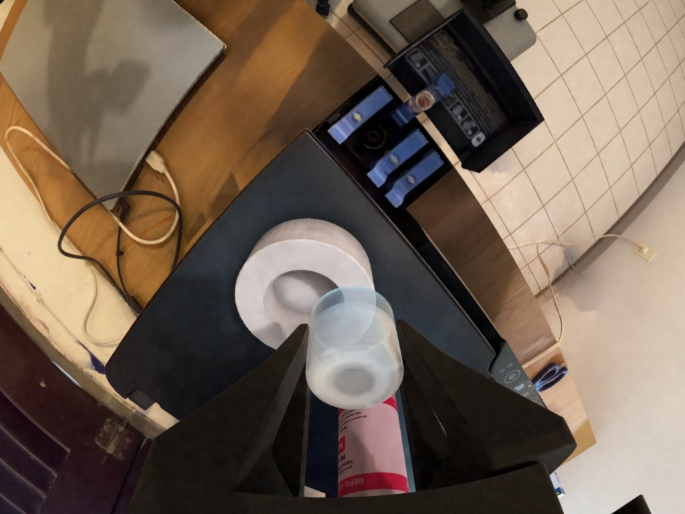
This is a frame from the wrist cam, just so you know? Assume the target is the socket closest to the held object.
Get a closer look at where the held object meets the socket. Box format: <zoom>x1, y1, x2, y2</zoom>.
<zoom>190, 190, 500, 500</zoom>
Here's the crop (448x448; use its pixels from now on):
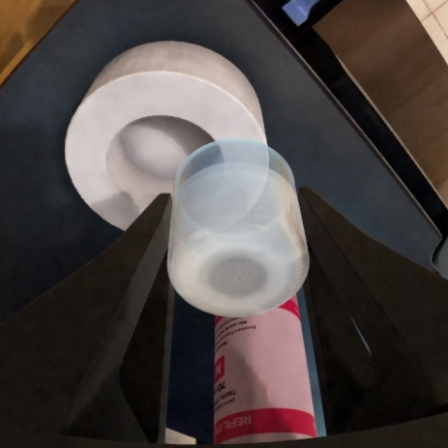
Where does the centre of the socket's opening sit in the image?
(164, 168)
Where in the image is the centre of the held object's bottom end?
(234, 191)
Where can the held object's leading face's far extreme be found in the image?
(228, 237)
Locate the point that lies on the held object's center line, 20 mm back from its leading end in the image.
(236, 235)
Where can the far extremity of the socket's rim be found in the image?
(163, 213)
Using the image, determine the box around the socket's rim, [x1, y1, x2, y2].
[105, 115, 224, 213]
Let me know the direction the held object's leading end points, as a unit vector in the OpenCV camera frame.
[-0.01, -0.38, 0.93]
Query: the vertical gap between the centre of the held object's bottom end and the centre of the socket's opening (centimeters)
1.40
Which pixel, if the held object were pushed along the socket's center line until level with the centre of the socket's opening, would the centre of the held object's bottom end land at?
(233, 163)
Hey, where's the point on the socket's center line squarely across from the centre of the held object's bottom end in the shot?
(159, 195)
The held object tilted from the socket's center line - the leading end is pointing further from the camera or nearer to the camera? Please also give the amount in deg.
4 degrees further
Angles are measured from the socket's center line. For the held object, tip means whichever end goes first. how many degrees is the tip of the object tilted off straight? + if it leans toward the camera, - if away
-4°
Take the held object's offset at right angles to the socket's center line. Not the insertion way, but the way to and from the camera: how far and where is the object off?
3.6 mm too close to the camera
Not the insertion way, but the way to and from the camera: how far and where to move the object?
3.6 mm farther from the camera
